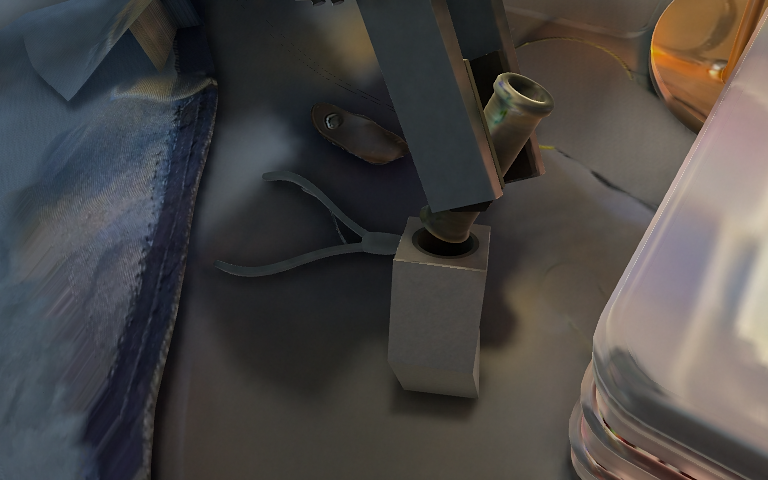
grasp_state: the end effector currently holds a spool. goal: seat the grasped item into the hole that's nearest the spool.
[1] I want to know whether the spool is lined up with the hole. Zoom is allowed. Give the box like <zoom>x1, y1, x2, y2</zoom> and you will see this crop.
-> <zoom>330, 0, 660, 330</zoom>
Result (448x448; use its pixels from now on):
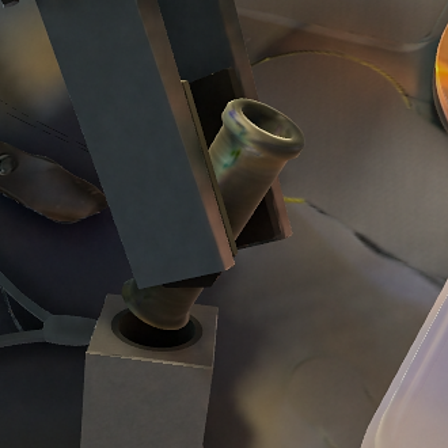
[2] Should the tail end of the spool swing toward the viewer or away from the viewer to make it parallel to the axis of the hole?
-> away
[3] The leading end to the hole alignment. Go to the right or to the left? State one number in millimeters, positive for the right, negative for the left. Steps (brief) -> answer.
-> Leading end at [155, 302], hole at [156, 326]
Gap along the axis ≈ 8.3 mm
Pushed straight in, it lands at [153, 331]
Its miss has a component of 3.3 px to the left
Scale that way ≈ 3.86 px/mm
Offset = 3.3 / 3.86 = 0.9 mm
So: 0.9
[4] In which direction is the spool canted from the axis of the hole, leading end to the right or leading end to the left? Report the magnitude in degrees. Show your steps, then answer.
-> Leading end at [155, 302]
50 mm back along its center line: [252, 134]
If it were straight, that would be at [175, 105]
The difference has a component of 78.5 px to the right
At about 4.53 px/mm, that's 78.5 / 4.53 = 17.3 mm
Its tail end leans asin(17.3 / 50) = 20° that way, so its leading end points to the left
So: left, 20°
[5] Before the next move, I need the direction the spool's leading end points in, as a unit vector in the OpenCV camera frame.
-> [-0.37, 0.73, 0.58]
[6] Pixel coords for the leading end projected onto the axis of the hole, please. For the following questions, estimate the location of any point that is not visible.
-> [159, 298]
